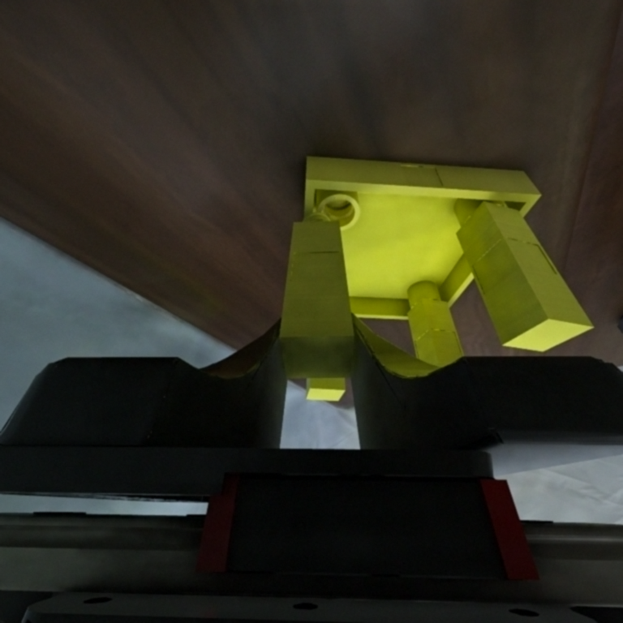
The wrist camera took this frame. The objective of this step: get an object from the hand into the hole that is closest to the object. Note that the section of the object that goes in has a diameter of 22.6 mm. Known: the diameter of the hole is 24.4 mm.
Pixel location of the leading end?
[317, 224]
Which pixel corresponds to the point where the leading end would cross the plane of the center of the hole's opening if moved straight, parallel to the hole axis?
[317, 221]
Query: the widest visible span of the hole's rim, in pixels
34 px
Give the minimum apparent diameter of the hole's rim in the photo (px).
28 px
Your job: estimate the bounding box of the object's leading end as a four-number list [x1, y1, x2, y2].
[303, 211, 330, 236]
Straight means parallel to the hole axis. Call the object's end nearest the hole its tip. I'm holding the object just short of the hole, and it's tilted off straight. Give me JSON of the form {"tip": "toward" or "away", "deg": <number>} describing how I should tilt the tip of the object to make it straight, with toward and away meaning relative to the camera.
{"tip": "toward", "deg": 11.9}
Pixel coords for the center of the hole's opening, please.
[338, 213]
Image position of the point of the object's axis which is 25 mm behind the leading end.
[317, 241]
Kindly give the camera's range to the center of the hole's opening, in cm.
22.1 cm
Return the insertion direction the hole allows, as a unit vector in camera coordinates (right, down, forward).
[0.01, -0.83, 0.56]
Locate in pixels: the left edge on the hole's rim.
[321, 214]
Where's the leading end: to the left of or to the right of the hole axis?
left
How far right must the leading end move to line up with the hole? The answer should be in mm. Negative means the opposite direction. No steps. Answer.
16
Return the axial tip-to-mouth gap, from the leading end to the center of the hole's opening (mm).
4 mm
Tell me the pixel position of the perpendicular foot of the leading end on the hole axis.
[338, 217]
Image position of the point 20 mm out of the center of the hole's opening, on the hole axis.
[339, 231]
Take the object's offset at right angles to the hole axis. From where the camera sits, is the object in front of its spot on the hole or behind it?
behind
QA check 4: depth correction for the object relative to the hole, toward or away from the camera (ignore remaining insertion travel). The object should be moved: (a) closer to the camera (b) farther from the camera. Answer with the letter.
a
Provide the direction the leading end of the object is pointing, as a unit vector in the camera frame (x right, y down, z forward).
[0.01, -0.69, 0.72]
